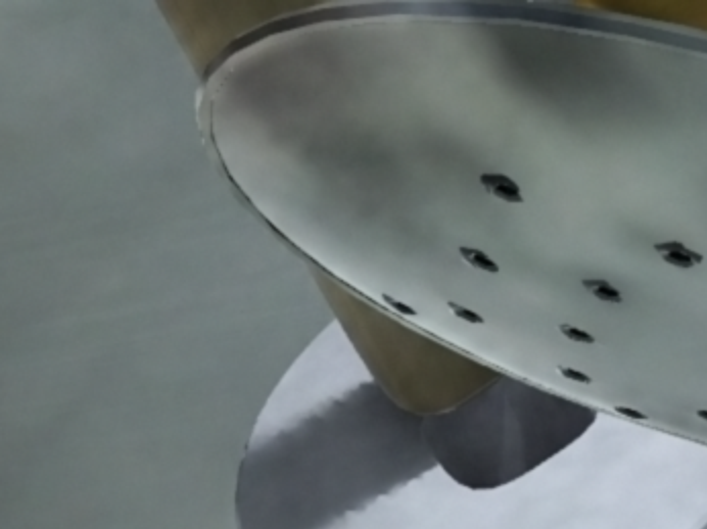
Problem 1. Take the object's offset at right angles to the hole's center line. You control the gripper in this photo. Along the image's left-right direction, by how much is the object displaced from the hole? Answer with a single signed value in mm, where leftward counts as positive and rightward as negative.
+2.4 mm
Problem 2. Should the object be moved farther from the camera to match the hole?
No
